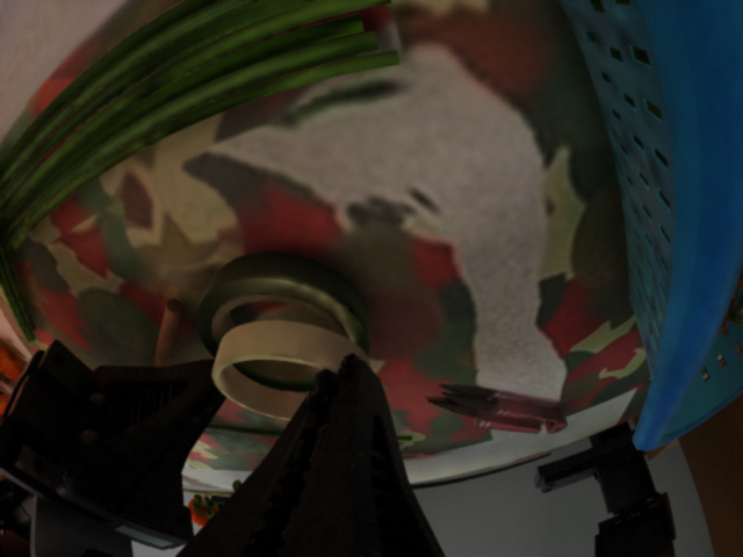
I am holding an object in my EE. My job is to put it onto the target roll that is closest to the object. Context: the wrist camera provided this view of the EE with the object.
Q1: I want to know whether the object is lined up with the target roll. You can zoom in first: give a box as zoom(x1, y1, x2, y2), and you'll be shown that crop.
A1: zoom(130, 140, 480, 490)
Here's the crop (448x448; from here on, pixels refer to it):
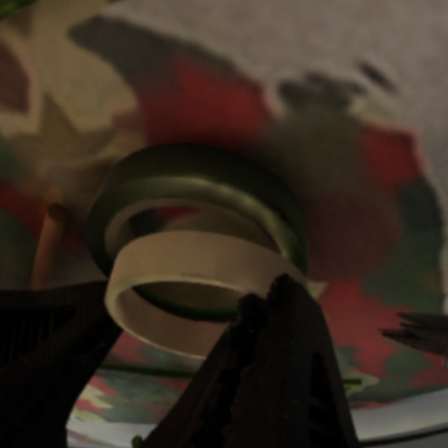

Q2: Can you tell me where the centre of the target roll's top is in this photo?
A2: [192, 265]

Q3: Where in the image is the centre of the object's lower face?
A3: [210, 289]

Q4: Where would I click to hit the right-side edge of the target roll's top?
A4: [304, 287]

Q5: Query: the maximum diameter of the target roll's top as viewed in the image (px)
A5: 230

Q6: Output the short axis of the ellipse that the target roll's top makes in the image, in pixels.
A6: 141

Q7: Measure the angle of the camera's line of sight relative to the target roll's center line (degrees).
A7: 54

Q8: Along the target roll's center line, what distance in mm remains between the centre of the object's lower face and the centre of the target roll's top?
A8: 9.0 mm

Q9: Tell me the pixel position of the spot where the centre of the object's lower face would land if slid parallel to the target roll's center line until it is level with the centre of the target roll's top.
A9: [215, 261]

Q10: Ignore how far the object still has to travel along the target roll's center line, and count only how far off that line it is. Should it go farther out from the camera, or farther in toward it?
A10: Farther out from the camera, 3.6 mm.

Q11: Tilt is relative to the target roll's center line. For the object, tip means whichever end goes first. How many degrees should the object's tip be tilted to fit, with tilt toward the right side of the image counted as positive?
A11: 2°

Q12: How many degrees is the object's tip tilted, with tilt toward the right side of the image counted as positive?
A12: -2°

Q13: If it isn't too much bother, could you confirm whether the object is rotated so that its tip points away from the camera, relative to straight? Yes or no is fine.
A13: No

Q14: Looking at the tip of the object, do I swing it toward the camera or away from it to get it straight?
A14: Away

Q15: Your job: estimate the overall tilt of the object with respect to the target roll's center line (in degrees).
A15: 6
